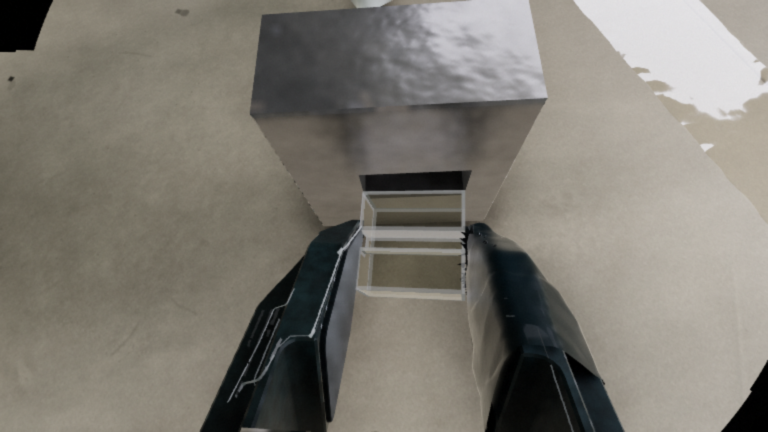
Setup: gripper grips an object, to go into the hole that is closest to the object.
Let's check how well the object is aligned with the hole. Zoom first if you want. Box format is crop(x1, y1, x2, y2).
crop(300, 170, 500, 370)
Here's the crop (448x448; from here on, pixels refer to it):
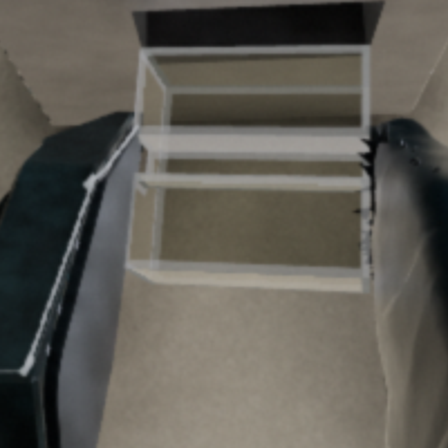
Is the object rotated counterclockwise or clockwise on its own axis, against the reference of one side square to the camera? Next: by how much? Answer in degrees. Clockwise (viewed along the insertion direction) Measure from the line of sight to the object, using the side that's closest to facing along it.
8° counterclockwise
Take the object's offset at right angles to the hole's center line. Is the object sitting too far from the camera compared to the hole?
Yes
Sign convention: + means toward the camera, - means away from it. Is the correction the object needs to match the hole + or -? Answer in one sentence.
The correction is +.
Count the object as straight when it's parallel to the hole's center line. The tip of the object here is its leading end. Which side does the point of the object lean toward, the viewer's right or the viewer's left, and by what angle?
The viewer's right, 5°
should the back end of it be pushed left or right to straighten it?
right
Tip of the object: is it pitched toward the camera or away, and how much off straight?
Toward, 2°
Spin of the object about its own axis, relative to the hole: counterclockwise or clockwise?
Counterclockwise
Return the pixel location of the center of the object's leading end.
(259, 68)
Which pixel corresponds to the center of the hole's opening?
(256, 35)
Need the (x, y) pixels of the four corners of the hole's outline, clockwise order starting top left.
(131, 11), (385, 0), (367, 55), (146, 64)
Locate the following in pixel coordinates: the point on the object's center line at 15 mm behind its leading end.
(254, 178)
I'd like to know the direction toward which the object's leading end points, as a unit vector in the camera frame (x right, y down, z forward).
[0.07, -0.95, 0.31]
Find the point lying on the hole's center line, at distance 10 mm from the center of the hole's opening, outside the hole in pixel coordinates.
(260, 108)
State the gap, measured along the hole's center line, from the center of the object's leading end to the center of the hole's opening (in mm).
3
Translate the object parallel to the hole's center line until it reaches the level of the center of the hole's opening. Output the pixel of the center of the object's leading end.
(258, 49)
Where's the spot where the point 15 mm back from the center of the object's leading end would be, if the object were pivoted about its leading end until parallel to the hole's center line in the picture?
(264, 177)
